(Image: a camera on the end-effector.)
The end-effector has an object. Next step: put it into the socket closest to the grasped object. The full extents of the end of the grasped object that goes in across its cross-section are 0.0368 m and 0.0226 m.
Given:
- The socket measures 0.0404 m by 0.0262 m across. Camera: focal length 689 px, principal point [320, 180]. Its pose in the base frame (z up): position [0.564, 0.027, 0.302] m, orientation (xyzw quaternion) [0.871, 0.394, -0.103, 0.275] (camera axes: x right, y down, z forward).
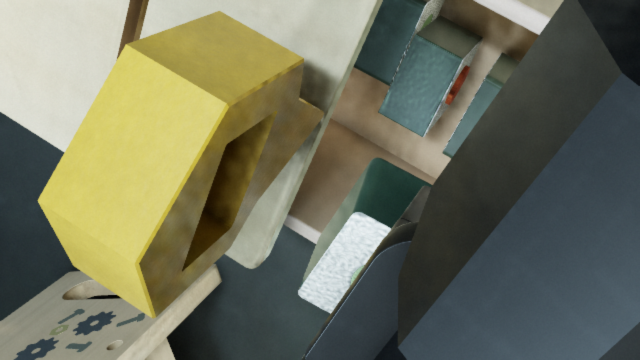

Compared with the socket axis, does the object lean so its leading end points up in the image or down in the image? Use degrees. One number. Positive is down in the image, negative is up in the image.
4
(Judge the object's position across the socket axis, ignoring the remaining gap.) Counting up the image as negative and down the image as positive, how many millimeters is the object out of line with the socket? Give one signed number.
-6.1 mm
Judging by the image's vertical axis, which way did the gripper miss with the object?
Up
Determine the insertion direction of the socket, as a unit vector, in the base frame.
[-0.93, -0.36, 0.00]
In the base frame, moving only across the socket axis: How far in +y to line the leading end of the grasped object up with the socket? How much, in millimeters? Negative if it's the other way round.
-1.8
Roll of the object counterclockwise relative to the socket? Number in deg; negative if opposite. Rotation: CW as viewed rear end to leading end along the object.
9
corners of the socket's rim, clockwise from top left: [226, 144], [278, 108], [232, 226], [180, 273]
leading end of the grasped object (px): [333, 225]
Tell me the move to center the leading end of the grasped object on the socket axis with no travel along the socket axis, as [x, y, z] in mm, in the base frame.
[0.7, -1.8, 7.7]
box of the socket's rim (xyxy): [180, 108, 278, 273]
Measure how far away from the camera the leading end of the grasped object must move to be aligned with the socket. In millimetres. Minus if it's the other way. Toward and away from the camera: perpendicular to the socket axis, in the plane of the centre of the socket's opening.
-5.0
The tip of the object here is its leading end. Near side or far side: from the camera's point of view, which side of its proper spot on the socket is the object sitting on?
Far side
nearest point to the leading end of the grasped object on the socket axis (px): [318, 245]
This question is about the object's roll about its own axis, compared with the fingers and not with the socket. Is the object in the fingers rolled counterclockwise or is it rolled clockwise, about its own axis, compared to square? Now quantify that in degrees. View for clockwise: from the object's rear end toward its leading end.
9° counterclockwise
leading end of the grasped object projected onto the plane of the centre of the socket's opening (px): [246, 173]
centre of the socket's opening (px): [229, 190]
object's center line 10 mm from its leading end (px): [368, 243]
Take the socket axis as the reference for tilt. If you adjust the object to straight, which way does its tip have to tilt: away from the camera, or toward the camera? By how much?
Away from the camera, 13 degrees
